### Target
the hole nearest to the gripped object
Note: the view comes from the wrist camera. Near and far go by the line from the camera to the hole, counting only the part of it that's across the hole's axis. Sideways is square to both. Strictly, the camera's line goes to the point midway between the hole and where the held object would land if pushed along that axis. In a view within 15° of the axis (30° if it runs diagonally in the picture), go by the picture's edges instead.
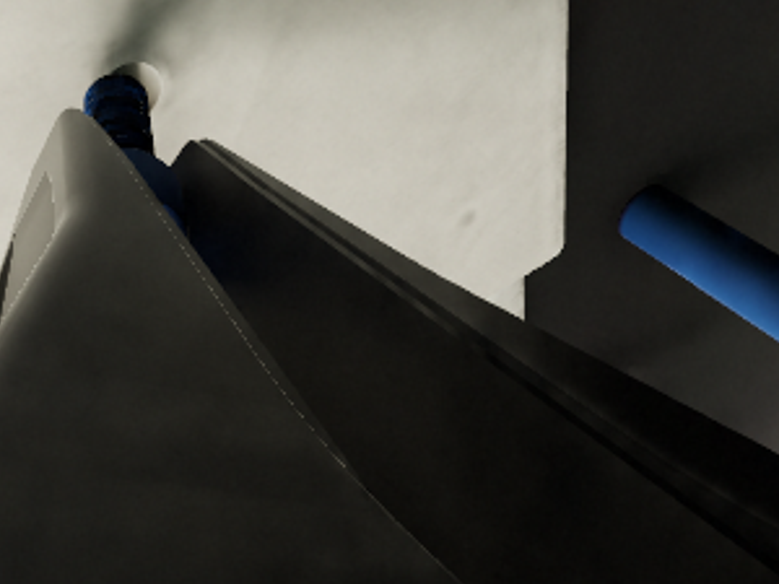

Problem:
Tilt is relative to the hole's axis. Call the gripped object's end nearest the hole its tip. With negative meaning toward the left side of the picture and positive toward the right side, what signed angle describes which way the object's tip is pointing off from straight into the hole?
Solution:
+18°

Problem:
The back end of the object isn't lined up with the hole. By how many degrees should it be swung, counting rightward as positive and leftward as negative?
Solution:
+18°

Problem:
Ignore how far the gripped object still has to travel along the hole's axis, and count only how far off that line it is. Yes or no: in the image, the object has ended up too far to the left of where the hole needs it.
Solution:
Yes

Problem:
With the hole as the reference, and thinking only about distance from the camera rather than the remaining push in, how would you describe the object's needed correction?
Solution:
Further from the camera

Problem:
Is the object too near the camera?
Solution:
Yes

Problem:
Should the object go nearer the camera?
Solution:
No
